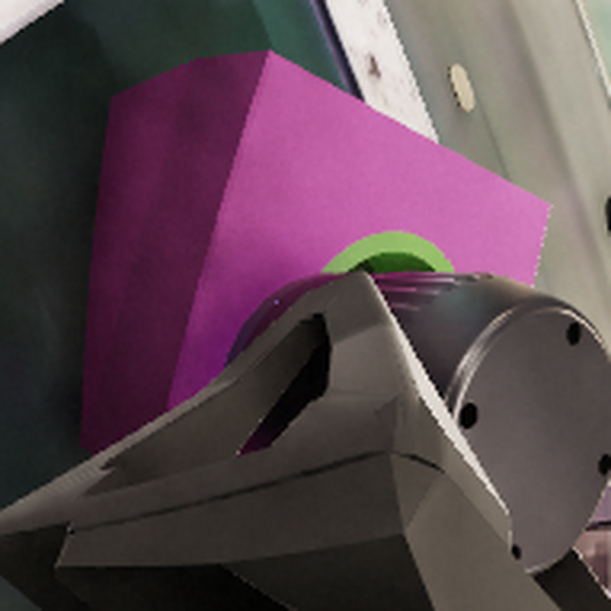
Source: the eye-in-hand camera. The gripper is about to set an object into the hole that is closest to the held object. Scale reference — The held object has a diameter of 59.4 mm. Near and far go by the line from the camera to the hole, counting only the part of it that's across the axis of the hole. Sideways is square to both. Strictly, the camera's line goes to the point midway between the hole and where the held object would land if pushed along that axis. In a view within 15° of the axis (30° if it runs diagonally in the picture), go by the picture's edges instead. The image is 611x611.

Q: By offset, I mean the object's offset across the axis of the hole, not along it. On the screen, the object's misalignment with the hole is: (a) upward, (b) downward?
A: (b) downward

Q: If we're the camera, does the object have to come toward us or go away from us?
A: away from us

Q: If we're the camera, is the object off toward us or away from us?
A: toward us

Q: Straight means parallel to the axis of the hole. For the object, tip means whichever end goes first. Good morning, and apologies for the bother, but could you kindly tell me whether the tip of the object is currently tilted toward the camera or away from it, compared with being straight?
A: Away

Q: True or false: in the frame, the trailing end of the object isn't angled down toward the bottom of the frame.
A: True

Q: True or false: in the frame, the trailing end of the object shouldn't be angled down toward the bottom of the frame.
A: False
